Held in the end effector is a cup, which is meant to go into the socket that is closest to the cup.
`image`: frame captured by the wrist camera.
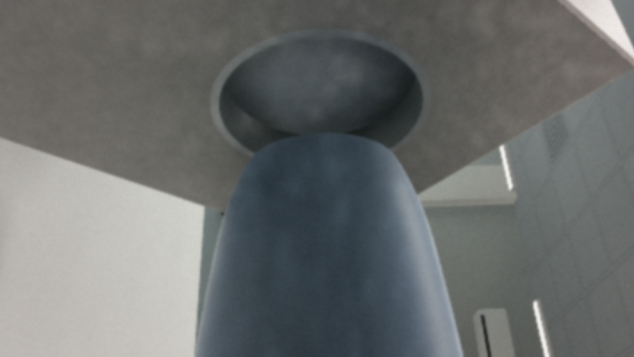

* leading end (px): [322, 168]
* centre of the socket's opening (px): [321, 110]
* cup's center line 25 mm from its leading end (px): [325, 245]
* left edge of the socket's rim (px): [220, 114]
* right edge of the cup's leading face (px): [398, 166]
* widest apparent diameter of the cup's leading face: 152 px
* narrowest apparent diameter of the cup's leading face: 69 px
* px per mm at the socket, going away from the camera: 2.1
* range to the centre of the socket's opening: 18.3 cm
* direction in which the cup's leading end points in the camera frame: [-0.04, -0.88, 0.48]
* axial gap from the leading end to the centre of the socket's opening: 11.8 mm
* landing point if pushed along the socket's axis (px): [321, 138]
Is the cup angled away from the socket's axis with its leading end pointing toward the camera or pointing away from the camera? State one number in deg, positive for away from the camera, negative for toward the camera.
-7
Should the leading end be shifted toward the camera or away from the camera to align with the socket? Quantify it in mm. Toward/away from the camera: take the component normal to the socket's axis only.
14.2 mm toward
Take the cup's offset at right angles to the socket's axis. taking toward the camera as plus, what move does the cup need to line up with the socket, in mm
+14.2 mm
